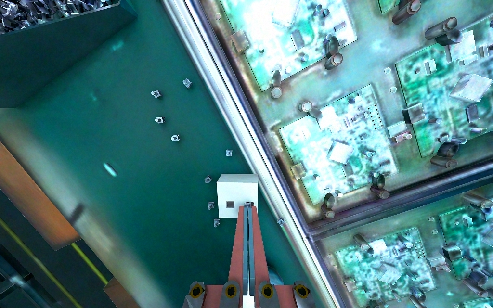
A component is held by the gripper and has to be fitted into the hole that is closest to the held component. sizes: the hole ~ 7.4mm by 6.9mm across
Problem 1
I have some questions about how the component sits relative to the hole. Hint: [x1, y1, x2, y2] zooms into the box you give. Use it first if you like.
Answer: [220, 170, 320, 270]
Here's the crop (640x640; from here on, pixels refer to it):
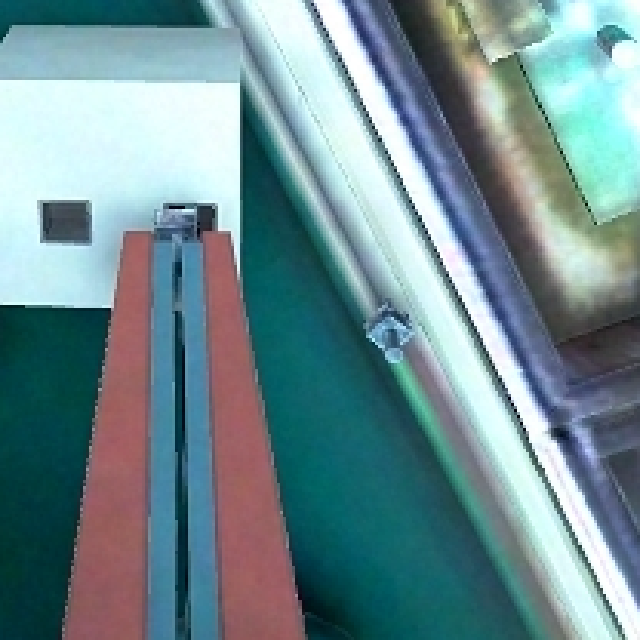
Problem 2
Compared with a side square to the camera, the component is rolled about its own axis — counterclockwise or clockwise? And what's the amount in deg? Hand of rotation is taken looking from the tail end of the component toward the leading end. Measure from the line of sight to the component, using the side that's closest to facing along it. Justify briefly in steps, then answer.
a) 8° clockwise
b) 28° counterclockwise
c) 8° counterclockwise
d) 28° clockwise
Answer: Across its leading end, its midline runs from (157, 218) to (198, 215)
Square to the camera, that would run from (157, 216) to (198, 217)
So it's rolled about 8° counterclockwise
Answer: c
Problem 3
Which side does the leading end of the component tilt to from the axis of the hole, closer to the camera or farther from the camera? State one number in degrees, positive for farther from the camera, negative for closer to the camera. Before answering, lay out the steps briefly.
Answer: Leading end at (178, 217)
10 mm back along its center line: (177, 265)
If it were straight, that would be at (173, 254)
The difference has a component of 11.1 px farther from the camera
At about 5.95 px/mm, that's 11.1 / 5.95 = 1.9 mm
Its tail end leans asin(1.9 / 10) = 11° that way, so its leading end points closer to the camera
Answer: -11
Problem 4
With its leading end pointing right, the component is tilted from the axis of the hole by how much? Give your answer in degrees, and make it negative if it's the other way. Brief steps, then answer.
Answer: Leading end at (178, 217)
10 mm back along its center line: (177, 265)
If it were straight, that would be at (173, 254)
The difference has a component of 4.7 px right
At about 6.77 px/mm, that's 4.7 / 6.77 = 0.7 mm
Its tail end leans asin(0.7 / 10) = 4° that way, so its leading end points left
Answer: -4
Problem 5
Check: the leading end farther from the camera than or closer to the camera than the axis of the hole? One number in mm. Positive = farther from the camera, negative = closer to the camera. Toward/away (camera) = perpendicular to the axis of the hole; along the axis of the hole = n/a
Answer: -2.4
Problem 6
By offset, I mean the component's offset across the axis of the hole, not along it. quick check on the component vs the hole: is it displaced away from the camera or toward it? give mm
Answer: toward the camera, 2.4 mm
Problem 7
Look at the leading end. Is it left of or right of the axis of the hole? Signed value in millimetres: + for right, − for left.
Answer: -2.1
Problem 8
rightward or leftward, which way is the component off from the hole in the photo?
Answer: leftward
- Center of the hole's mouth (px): (191, 225)
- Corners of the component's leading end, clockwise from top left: (155, 205), (196, 202), (200, 228), (159, 231)
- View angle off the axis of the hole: 32°
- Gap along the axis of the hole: 1.9 mm
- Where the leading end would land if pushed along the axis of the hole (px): (179, 210)
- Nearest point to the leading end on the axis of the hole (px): (190, 232)
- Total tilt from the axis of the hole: 11°
